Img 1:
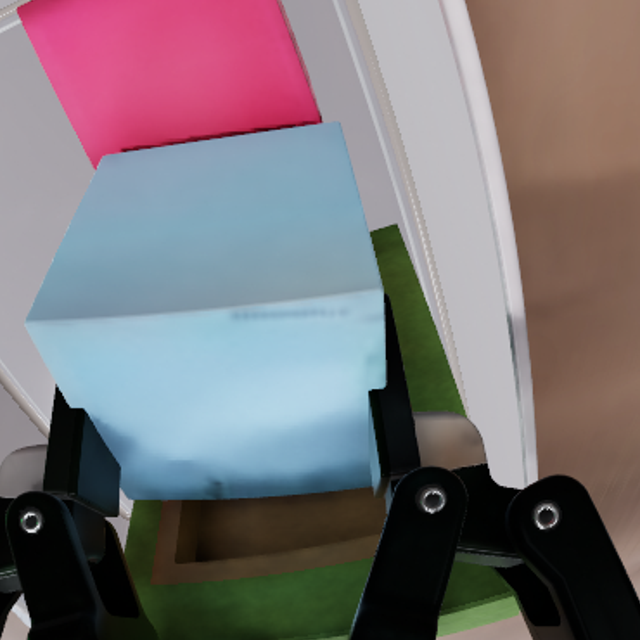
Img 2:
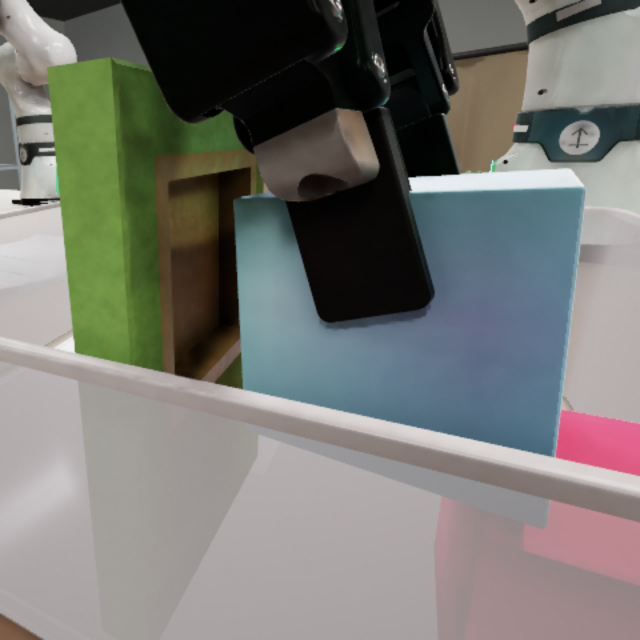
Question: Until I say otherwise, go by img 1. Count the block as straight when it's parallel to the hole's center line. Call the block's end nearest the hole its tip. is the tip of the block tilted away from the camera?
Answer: yes
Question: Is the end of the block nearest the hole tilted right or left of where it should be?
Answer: left
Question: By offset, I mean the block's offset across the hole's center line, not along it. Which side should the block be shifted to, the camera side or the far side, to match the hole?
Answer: The camera side, 4 mm.
